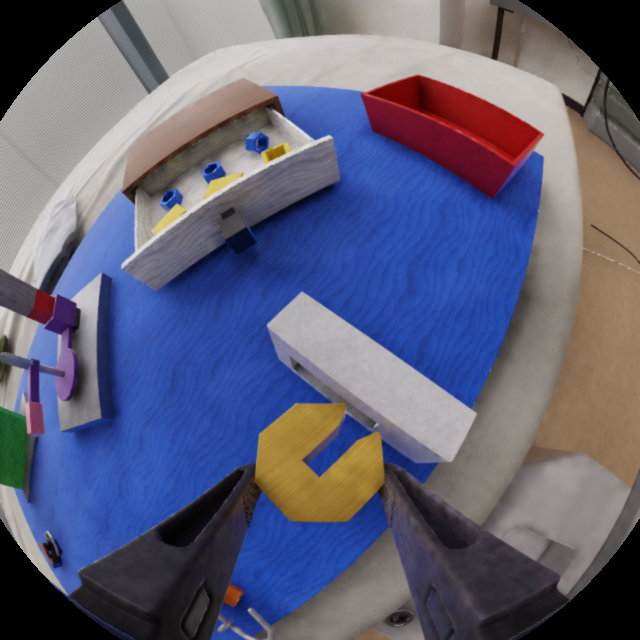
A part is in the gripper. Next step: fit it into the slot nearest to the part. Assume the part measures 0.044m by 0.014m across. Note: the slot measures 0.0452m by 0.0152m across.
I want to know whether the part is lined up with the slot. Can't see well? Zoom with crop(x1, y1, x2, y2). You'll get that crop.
crop(160, 340, 410, 590)
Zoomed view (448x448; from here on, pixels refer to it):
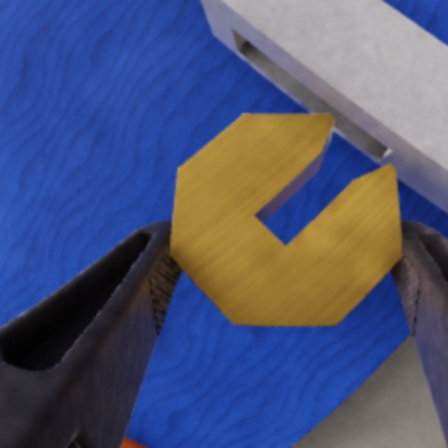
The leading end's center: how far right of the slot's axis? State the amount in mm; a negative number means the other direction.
16.7
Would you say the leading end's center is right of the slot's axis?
Yes
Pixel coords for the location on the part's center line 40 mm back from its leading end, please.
(221, 278)
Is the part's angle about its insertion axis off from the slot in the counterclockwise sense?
Yes.
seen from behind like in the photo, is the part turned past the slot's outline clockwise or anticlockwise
anticlockwise
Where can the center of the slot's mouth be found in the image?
(307, 97)
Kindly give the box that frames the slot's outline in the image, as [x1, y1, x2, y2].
[231, 27, 392, 160]
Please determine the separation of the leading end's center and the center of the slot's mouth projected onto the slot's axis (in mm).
3.3 mm
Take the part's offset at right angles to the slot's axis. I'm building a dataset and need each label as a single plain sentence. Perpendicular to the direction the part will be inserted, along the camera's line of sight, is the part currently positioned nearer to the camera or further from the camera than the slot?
It is positioned nearer to the camera.
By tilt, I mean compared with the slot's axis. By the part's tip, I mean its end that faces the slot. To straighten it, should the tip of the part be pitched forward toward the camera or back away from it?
The tip should be pitched forward toward the camera.
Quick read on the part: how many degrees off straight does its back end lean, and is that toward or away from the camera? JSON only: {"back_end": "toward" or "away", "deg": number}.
{"back_end": "toward", "deg": 6}
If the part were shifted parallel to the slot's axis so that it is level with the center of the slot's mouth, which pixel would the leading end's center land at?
(367, 139)
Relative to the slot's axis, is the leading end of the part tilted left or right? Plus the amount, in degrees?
Right, 6°
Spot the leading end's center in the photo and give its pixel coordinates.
(358, 150)
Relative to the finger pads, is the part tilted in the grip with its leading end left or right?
Right
